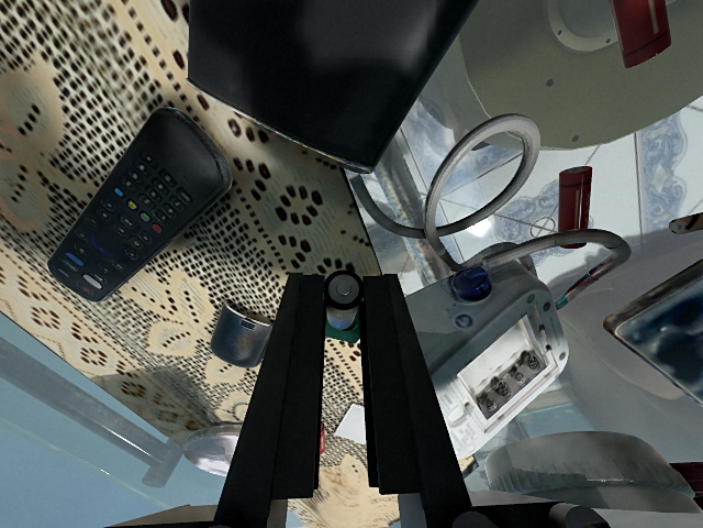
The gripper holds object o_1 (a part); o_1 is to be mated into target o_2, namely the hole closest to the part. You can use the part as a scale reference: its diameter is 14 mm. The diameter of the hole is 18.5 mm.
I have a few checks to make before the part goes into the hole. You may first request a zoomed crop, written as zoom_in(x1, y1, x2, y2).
zoom_in(280, 260, 390, 370)
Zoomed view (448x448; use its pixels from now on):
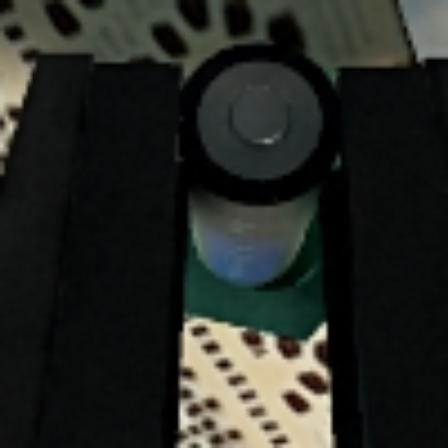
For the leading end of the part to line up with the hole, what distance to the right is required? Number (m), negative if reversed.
0.003
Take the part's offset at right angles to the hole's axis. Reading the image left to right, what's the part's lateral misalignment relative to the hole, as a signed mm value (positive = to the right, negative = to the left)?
-3 mm
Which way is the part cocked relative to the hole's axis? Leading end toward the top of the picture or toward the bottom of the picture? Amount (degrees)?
6 degrees down
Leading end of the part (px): (247, 231)
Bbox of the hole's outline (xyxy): [199, 147, 338, 290]
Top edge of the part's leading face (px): (248, 178)
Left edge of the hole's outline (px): (198, 216)
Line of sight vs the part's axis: 11 degrees
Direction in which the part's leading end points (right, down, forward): [-0.06, 0.40, 0.91]
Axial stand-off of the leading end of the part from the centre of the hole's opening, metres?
Can't tell exactly when looking along the axis: probably 0.000 to 0.010 m. A look from the side would settle it.
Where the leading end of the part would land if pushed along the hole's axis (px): (247, 232)
